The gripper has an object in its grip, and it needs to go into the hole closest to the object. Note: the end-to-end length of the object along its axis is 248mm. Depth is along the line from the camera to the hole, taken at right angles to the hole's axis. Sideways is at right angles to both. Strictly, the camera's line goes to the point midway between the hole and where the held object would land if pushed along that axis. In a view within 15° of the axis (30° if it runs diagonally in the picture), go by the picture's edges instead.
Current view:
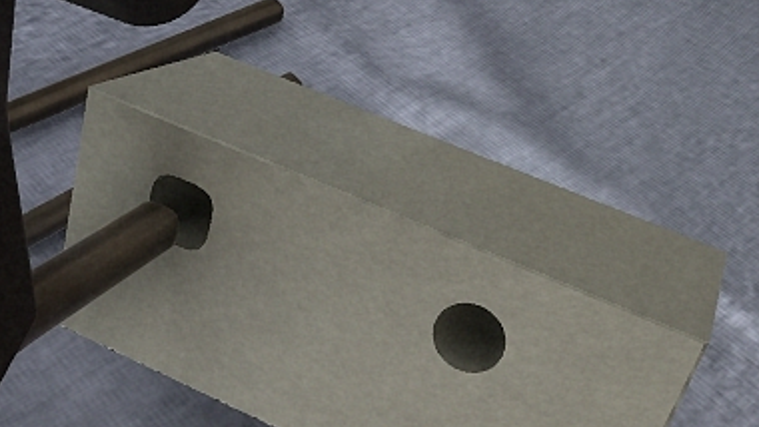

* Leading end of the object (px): (161, 222)
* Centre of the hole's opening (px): (179, 212)
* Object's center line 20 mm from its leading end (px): (73, 278)
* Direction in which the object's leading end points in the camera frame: [0.37, -0.41, 0.83]
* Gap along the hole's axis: 1.3 mm
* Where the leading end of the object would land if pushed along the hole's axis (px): (166, 220)

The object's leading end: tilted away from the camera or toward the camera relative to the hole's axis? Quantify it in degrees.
Toward, 3 degrees

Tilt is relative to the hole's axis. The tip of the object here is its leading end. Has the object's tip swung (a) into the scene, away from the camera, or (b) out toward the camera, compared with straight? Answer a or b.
b

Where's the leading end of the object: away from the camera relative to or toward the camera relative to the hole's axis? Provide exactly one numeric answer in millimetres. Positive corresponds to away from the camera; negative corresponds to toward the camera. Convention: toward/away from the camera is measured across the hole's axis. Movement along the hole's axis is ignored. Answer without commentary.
2.6

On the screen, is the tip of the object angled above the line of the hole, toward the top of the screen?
Yes
